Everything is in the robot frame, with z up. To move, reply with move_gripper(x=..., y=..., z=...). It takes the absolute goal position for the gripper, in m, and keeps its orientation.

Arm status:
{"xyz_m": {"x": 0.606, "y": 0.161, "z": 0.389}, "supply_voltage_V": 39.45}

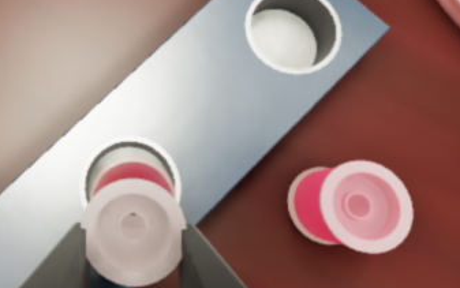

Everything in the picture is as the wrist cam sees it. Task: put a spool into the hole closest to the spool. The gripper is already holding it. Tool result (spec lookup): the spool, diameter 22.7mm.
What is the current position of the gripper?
{"x": 0.606, "y": 0.161, "z": 0.389}
